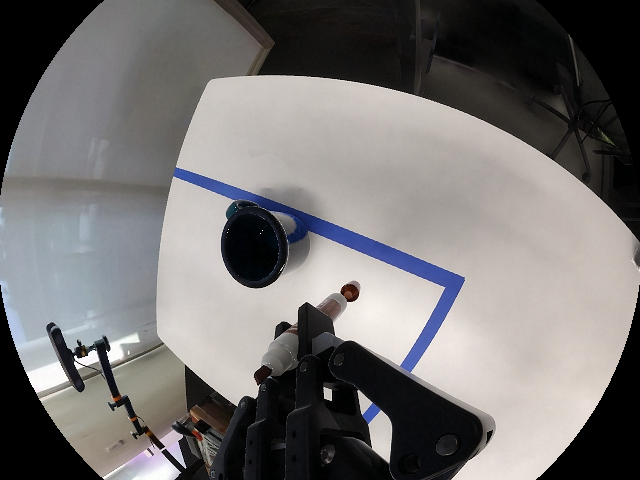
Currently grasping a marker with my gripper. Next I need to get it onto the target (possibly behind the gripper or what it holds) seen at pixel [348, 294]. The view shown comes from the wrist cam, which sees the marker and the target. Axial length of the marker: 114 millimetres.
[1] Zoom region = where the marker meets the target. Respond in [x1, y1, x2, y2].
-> [290, 250, 390, 350]
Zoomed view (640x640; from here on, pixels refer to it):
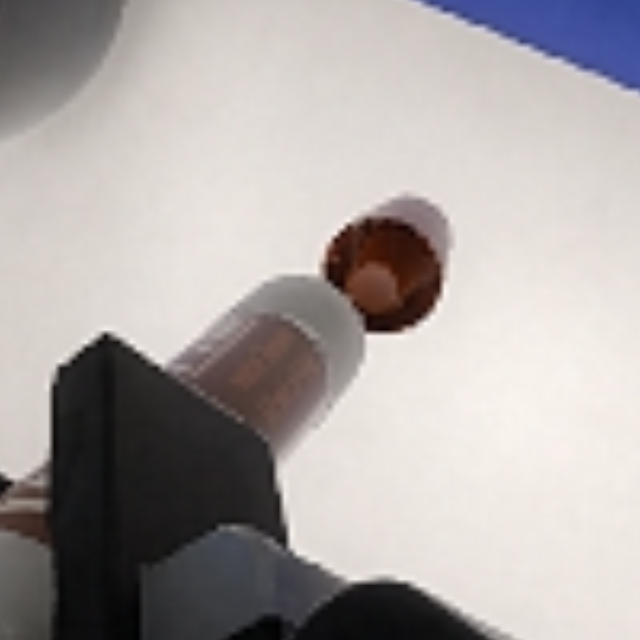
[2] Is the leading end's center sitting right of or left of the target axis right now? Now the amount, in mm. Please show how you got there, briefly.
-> Leading end at (300, 338), target at (373, 287)
Gap along the axis ≈ 25.4 mm
Pushed straight on, it lands at (344, 283)
Its miss has a component of 29.9 px left
Scale that way ≈ 6.67 px/mm
Offset = 29.9 / 6.67 = 4.5 mm
Answer: left, 4.5 mm
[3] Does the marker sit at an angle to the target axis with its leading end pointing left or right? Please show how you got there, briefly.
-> Leading end at (300, 338)
50 mm back along its center line: (156, 484)
If it were straight, that would be at (171, 498)
The difference has a component of 15.9 px left
At about 9.64 px/mm, that's 15.9 / 9.64 = 1.6 mm
Its rear end leans asin(1.6 / 50) = 2° that way, so its leading end points right
Answer: right
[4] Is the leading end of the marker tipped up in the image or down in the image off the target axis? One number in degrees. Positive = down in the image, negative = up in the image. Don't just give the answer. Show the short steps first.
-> Leading end at (300, 338)
50 mm back along its center line: (156, 484)
If it were straight, that would be at (171, 498)
The difference has a component of 11.9 px up in the image
At about 8.89 px/mm, that's 11.9 / 8.89 = 1.3 mm
Its rear end leans asin(1.3 / 50) = 1° that way, so its leading end points down in the image
Answer: +1
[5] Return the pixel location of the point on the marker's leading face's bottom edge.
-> (298, 402)
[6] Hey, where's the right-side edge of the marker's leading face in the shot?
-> (366, 345)
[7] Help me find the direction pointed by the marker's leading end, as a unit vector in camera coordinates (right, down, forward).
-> [0.35, -0.03, 0.93]
